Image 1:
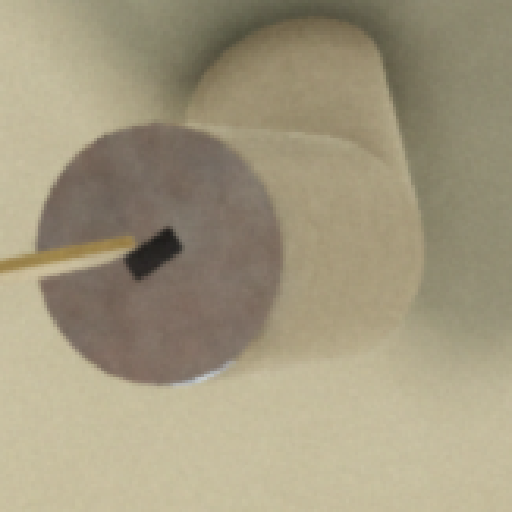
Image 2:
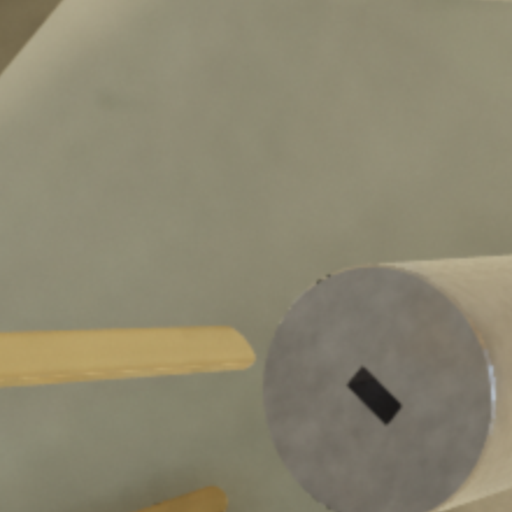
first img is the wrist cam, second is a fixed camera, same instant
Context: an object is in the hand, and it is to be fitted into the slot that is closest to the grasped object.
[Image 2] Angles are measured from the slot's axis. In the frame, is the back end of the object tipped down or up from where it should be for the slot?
up

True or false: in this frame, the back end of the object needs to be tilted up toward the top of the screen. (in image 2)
False

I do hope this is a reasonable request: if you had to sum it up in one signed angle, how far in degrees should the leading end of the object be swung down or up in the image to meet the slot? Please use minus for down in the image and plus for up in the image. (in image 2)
+2°

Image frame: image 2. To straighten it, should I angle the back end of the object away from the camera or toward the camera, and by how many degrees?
Away from the camera, 4 degrees

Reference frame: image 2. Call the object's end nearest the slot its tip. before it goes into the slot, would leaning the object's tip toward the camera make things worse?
no

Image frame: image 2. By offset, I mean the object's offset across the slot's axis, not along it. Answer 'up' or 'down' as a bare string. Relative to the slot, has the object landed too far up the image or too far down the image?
up

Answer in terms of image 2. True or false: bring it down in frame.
True

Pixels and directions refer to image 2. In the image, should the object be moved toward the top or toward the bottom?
Bottom

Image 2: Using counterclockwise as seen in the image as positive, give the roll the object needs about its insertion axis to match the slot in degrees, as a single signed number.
8

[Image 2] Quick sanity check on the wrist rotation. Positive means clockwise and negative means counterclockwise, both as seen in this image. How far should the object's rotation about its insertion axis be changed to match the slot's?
-8°

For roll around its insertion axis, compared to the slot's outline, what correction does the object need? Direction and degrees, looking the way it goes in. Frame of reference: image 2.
Counterclockwise 8°

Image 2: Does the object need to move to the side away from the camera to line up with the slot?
No

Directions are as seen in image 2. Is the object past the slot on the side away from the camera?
Yes

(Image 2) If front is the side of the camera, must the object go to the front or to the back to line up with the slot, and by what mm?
To the front, 1.4 mm.
